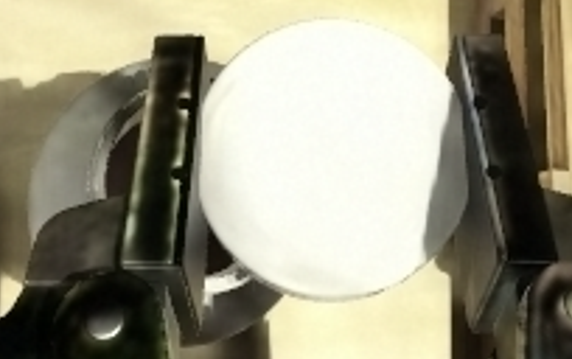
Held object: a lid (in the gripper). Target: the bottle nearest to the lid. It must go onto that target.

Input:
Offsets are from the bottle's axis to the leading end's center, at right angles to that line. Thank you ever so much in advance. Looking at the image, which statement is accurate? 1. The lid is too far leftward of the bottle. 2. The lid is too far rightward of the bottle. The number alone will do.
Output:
2

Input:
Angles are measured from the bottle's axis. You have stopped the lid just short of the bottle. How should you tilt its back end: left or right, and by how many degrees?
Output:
Right, 16°

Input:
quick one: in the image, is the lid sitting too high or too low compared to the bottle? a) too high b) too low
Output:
a
